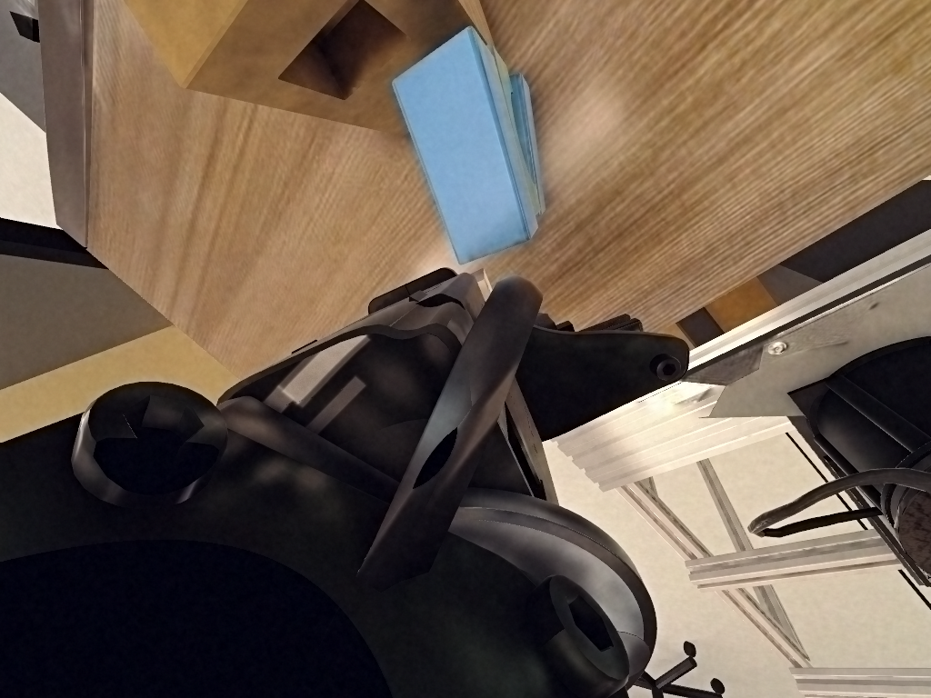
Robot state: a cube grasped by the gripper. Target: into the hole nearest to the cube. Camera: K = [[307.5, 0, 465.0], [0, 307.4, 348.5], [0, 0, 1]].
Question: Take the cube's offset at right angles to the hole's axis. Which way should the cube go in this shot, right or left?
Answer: It should go right.
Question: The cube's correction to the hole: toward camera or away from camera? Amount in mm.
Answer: Away from camera, 2.1 mm.
